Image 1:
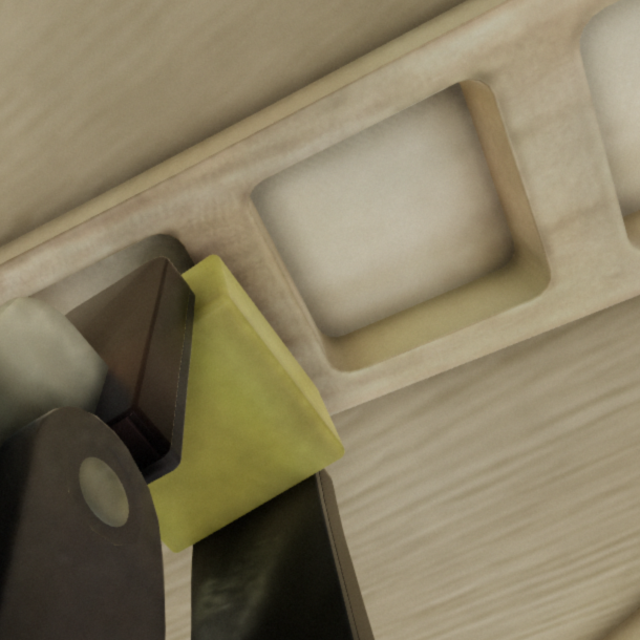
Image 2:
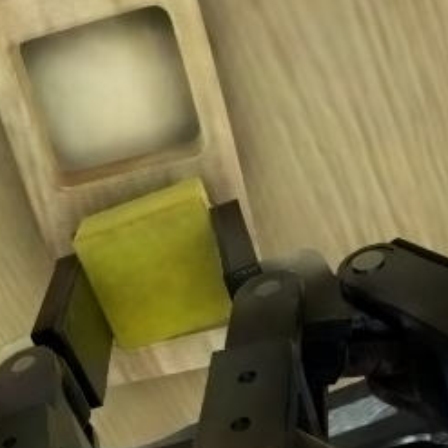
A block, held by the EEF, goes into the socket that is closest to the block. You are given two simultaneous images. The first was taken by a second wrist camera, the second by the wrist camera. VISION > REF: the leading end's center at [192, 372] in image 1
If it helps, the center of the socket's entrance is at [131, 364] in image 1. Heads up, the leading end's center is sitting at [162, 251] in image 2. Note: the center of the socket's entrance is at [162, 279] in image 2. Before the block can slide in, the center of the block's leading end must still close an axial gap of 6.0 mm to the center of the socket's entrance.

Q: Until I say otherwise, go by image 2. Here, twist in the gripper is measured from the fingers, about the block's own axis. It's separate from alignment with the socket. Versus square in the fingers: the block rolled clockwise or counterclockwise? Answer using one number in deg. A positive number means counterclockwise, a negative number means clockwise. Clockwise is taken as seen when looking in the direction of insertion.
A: +1.2
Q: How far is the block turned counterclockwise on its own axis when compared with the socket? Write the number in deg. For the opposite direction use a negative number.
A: +7.4
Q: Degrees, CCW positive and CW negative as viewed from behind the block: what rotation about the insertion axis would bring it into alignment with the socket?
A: -7.4°
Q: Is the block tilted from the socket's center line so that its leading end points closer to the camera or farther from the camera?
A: Farther
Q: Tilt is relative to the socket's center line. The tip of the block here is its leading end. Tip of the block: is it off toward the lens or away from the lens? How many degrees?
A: Away from the lens, 5.3°
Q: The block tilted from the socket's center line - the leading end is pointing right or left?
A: Right
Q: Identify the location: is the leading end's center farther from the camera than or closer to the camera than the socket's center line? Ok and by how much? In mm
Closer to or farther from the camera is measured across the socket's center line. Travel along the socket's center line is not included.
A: 11.4 mm closer
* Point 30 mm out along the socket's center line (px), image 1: [102, 497]
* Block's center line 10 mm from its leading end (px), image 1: [195, 407]
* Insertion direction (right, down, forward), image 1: [0.03, -0.40, 0.92]
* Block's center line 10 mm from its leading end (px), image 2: [160, 267]
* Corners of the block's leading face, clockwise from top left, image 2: [81, 218], [199, 174], [241, 283], [127, 321]
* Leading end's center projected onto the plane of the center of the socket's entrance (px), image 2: [161, 241]
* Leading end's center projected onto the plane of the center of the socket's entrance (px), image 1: [193, 352]
